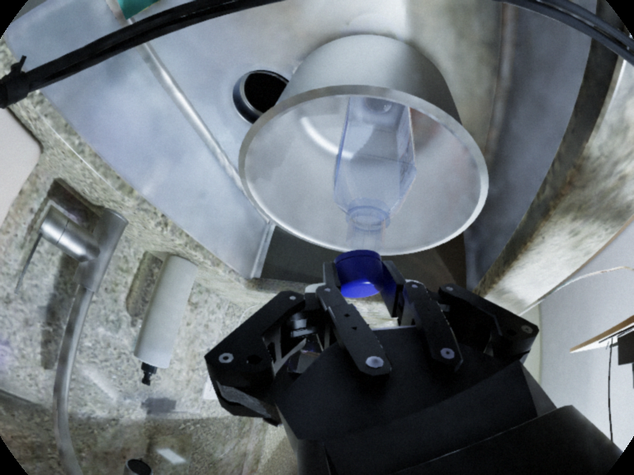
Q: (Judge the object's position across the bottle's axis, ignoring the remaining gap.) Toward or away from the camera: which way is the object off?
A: Away from the camera
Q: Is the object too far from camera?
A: Yes
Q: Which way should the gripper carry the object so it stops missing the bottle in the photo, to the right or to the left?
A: It should carry it to the right.
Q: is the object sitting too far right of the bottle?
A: no
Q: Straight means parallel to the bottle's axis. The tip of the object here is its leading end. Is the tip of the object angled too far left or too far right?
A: Too far left
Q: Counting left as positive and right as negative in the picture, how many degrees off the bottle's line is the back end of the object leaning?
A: -13°
